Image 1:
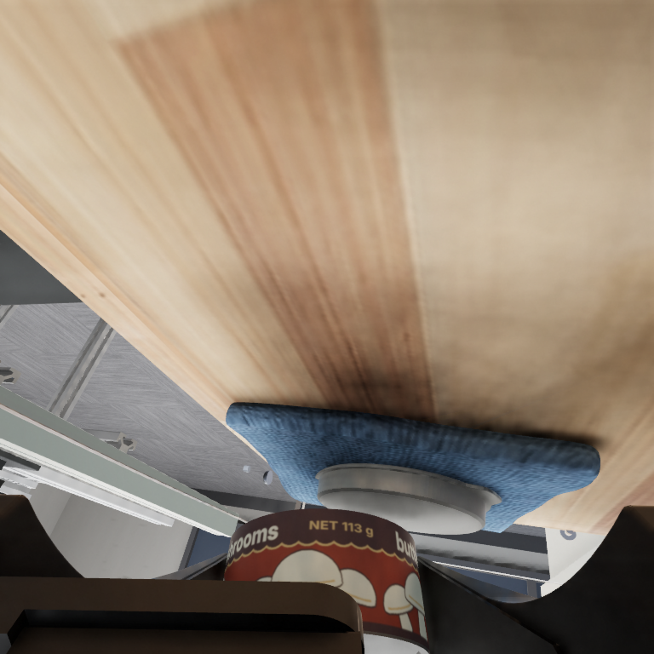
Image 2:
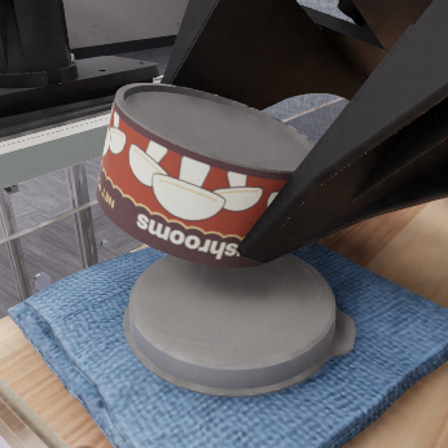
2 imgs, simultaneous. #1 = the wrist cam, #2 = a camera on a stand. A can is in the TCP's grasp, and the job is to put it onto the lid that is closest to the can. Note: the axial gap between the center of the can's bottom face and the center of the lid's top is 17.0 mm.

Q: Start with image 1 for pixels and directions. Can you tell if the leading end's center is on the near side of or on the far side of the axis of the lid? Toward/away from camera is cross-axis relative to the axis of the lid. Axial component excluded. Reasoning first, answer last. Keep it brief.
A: Image 1: leading end at (322, 550), lid at (397, 515)
Image 2: leading end at (195, 208), lid at (231, 291)
Let g be the gap along the axis, d the offset away from image 1's camera, and s the offset to the right in image 1
s ≈ -25.4 mm
In image 1 it looks 15.4 mm out along the axis: 0.98 g + 0.19 d + 0.01 s = 15.4
In image 2 it looks -12.6 mm across the axis (right is positive): -0.77 d + 0.64 s = -12.6
Solving: g = 16.9 mm, d = -4.7 mm
So: near side
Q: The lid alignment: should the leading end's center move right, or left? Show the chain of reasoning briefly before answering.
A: Leading end at (322, 550), lid at (397, 515)
Gap along the axis ≈ 17.0 mm
Pushed straight on, it lands at (330, 500)
Its miss has a component of 67.9 px left
Scale that way ≈ 2.67 px/mm
Offset = 67.9 / 2.67 = 25.4 mm
So: right
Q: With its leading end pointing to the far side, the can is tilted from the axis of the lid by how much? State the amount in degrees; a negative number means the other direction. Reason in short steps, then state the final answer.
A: If it were straight, the can would be seen about 84° from end-on
It's seen about 70° from end-on
Its tail end leans 84 - 70 = 14° to the near side, so its leading end points to the far side
So: +14
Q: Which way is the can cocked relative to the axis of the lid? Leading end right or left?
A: left
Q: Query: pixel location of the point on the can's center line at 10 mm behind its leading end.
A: (321, 581)
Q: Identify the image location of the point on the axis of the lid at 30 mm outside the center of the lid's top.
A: (389, 609)
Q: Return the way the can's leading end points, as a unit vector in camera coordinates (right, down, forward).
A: [0.01, -0.66, 0.75]
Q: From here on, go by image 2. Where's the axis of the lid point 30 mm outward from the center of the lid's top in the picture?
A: (233, 203)
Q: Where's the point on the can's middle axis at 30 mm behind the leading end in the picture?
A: (222, 123)
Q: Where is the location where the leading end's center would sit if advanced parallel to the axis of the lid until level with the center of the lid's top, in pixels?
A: (196, 251)
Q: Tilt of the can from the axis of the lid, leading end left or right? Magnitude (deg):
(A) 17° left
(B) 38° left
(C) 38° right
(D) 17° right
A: A
